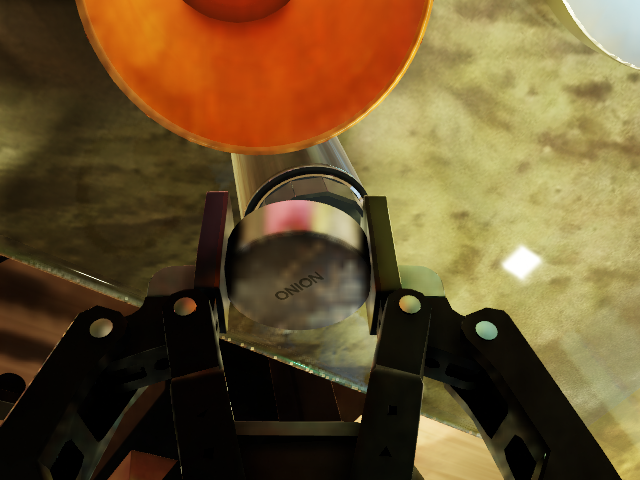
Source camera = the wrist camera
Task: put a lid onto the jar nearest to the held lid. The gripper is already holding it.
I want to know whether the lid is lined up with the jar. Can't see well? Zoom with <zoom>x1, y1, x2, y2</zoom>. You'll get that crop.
<zoom>130, 100, 450, 420</zoom>
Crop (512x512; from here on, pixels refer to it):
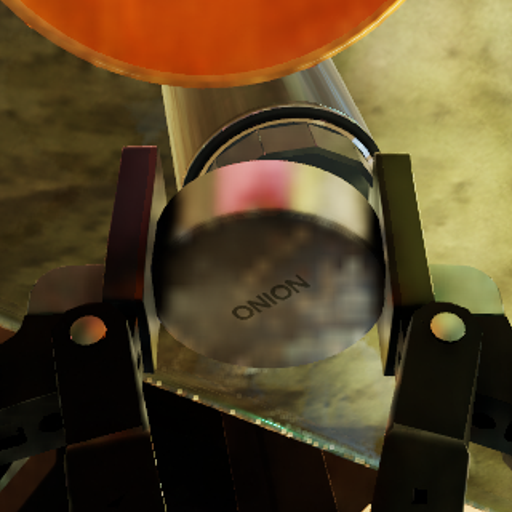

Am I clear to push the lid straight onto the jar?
Not yet. Tilt the lid's tail end 11° right and 6° closer to the camera, pivoting on its leading end. Move the lid 5.9 mm right and 1.5 mm farther from the camera. Then push it straight on.
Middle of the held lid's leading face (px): (269, 247)
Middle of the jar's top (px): (295, 229)
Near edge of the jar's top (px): (273, 151)
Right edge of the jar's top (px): (387, 201)
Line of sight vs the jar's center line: 37°
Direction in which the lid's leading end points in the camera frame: [-0.03, -0.69, 0.72]
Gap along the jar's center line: 5.0 mm
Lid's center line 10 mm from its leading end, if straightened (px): (278, 280)
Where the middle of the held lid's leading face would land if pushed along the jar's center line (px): (264, 232)
